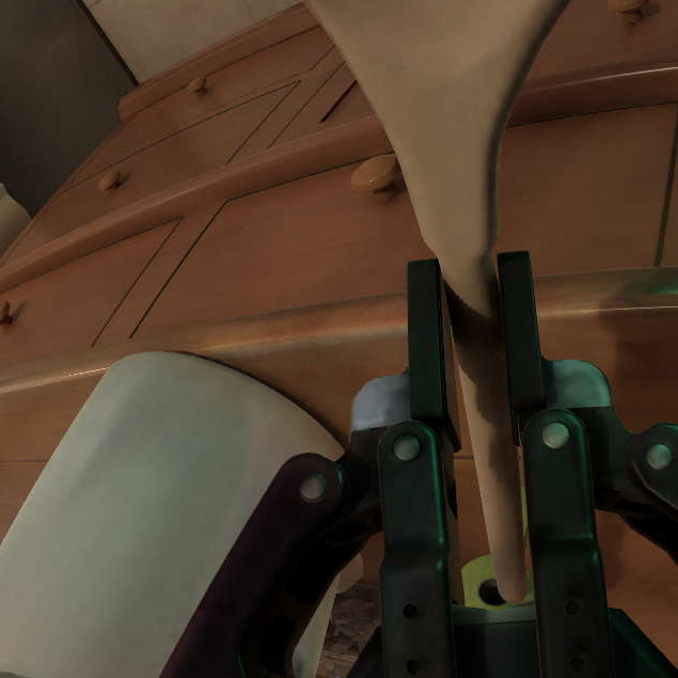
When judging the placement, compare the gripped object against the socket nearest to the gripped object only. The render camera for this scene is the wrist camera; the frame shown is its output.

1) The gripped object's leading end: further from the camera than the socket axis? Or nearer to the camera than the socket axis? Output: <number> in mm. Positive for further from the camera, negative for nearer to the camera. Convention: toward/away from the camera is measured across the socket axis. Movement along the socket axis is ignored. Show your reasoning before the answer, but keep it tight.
Leading end at (513, 592), socket at (494, 592)
Gap along the axis ≈ 10.4 mm
Pushed straight in, it lands at (513, 600)
Its miss has a component of 8.6 px nearer to the camera
Scale that way ≈ 2.12 px/mm
Offset = 8.6 / 2.12 = 4.1 mm
So: -4.1
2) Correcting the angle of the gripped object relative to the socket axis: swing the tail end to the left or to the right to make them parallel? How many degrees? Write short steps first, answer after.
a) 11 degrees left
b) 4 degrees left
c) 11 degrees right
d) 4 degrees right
Leading end at (513, 592)
50 mm back along its center line: (505, 544)
If it were straight, that would be at (515, 543)
The difference has a component of 10.1 px to the left
At about 2.76 px/mm, that's 10.1 / 2.76 = 3.7 mm
Its tail end leans asin(3.7 / 50) = 4° that way, so its leading end points to the right
So: d
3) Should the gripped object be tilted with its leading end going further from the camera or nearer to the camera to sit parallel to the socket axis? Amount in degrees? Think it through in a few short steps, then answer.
If it were straight, the gripped object would be seen about 21° from end-on
It's seen about 21° from end-on
Its tail end leans 21 - 21 = 0°
So: 0 degrees
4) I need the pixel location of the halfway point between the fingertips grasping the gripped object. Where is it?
(470, 279)
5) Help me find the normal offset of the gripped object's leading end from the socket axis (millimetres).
9.3 mm
